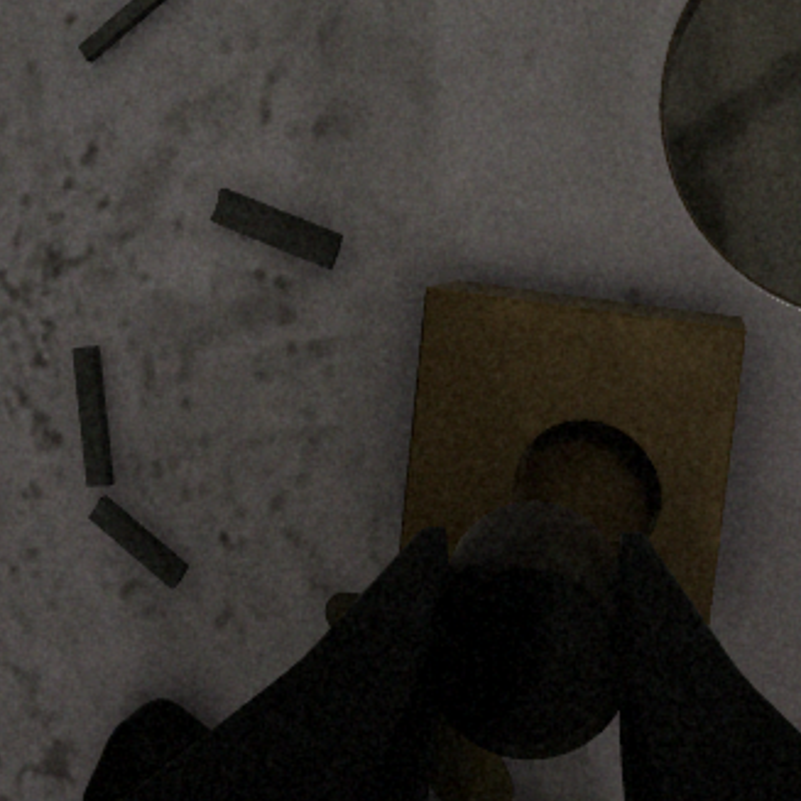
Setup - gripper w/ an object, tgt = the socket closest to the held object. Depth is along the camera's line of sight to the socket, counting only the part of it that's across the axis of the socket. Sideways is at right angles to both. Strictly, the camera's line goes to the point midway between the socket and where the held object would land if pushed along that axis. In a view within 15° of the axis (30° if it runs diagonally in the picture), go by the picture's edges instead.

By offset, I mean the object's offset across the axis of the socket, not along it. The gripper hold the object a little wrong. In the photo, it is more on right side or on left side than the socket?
Left side
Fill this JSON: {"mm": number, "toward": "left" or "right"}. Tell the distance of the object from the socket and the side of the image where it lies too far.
{"mm": 1, "toward": "left"}
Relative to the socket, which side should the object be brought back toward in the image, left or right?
Right
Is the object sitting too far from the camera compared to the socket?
Yes
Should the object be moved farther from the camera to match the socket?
No
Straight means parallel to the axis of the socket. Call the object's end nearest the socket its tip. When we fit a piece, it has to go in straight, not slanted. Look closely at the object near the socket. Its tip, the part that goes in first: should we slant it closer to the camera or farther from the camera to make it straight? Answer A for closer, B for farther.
A
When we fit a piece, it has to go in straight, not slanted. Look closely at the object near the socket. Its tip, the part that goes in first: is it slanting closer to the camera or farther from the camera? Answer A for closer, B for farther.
B
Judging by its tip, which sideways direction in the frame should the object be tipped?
Right
